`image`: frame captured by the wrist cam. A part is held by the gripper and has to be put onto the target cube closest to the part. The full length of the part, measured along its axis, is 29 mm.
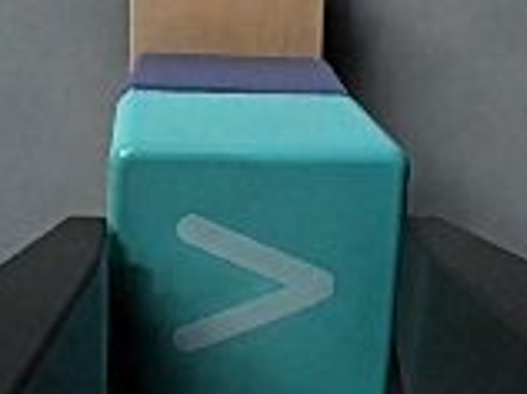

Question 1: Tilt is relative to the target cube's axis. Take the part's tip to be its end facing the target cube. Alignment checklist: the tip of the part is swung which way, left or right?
left
